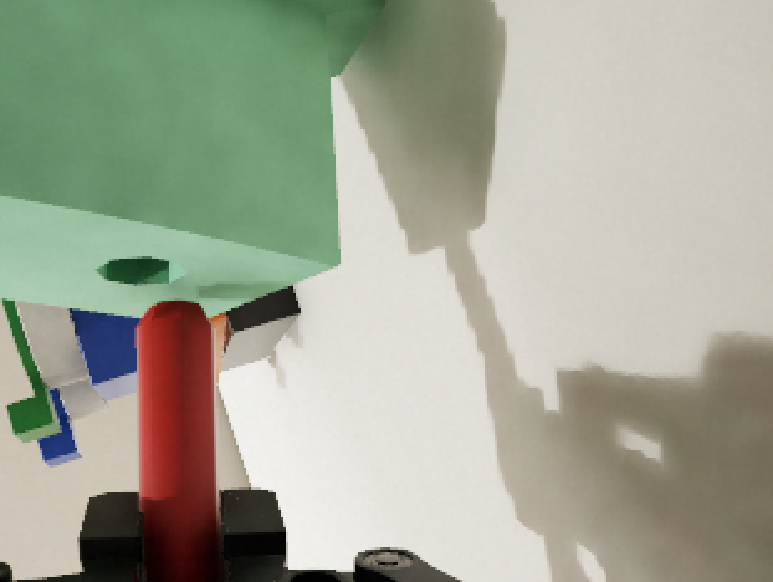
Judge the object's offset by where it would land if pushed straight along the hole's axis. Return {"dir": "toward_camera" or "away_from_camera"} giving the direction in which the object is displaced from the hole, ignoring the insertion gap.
{"dir": "away_from_camera"}

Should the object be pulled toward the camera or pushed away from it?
pulled

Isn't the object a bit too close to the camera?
No

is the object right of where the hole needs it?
yes

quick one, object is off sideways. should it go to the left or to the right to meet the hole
to the left

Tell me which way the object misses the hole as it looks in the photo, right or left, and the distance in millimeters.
Right, 4.5 millimeters
